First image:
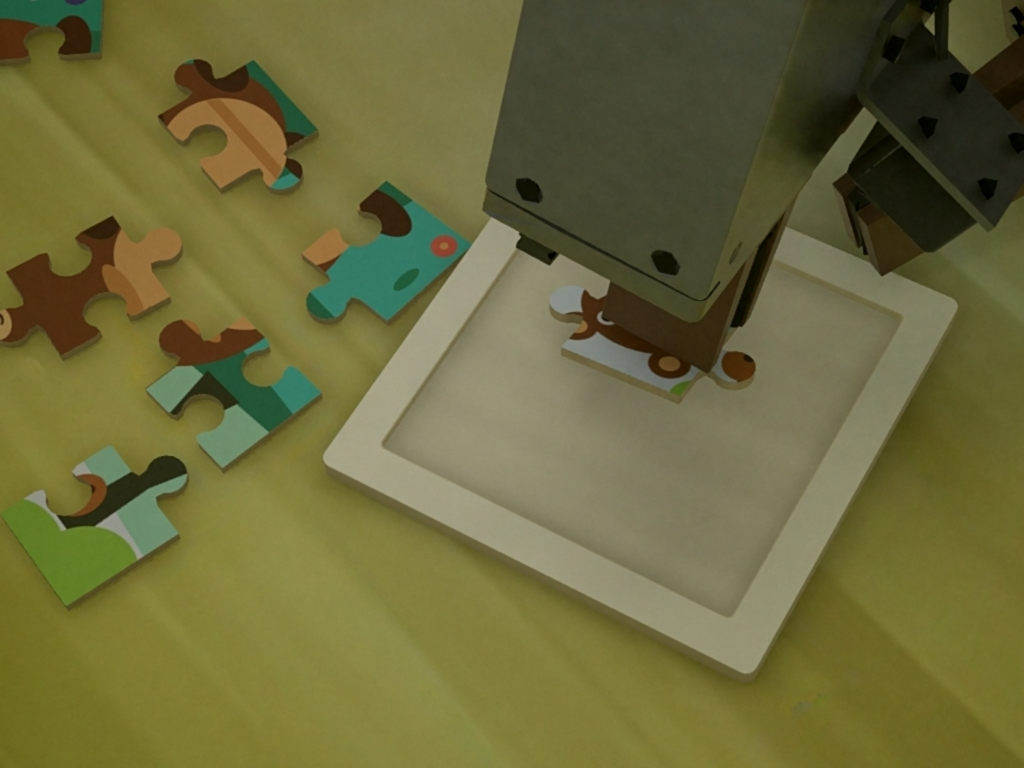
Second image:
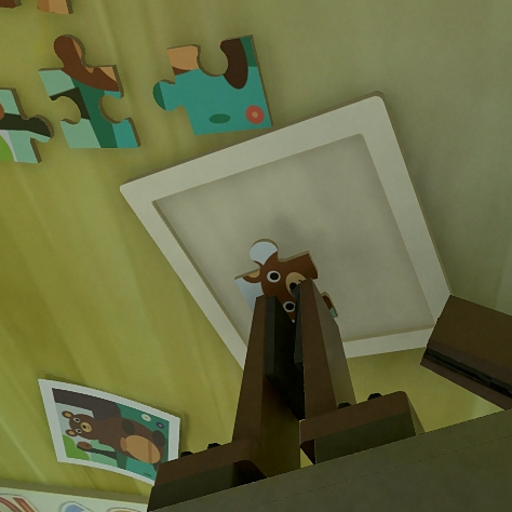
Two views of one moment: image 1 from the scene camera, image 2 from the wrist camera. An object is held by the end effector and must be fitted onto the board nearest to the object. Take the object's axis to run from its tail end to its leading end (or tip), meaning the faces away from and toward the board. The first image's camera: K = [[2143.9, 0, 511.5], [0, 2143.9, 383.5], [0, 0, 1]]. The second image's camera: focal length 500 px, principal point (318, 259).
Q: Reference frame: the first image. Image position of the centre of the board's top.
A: (645, 385)
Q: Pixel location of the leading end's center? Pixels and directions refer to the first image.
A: (650, 341)
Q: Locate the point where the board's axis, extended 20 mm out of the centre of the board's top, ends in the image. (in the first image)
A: (646, 338)
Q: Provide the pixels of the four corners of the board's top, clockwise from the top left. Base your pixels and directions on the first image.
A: (570, 175), (904, 321), (730, 625), (379, 451)
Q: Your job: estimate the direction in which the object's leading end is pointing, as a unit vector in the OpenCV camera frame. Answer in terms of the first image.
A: [-0.03, 0.72, 0.69]
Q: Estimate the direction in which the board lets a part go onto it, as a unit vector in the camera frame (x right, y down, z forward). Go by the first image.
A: [0.04, 0.53, 0.85]
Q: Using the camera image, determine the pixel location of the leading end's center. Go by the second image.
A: (287, 295)
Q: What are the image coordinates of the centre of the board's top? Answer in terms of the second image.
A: (298, 262)
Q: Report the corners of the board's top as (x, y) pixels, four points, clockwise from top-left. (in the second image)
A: (153, 198), (363, 129), (436, 324), (254, 353)
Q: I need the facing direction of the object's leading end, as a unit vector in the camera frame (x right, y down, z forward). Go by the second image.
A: [0.00, -0.46, 0.89]
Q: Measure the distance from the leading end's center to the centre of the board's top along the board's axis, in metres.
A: 0.0194 m
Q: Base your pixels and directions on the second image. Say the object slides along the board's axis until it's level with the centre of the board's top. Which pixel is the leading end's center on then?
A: (299, 264)
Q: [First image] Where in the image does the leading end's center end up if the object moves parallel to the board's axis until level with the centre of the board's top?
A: (648, 387)
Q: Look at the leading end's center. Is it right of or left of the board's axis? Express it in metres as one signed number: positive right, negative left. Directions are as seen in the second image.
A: 0.0007
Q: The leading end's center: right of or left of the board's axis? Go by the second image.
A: right
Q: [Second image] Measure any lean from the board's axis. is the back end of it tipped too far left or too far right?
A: right
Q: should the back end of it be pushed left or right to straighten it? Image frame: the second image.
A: left
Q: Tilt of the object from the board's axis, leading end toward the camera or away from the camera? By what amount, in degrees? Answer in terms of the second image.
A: away, 12°
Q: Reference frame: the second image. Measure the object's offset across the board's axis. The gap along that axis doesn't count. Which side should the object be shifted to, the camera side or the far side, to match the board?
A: The camera side, 0.7 mm.
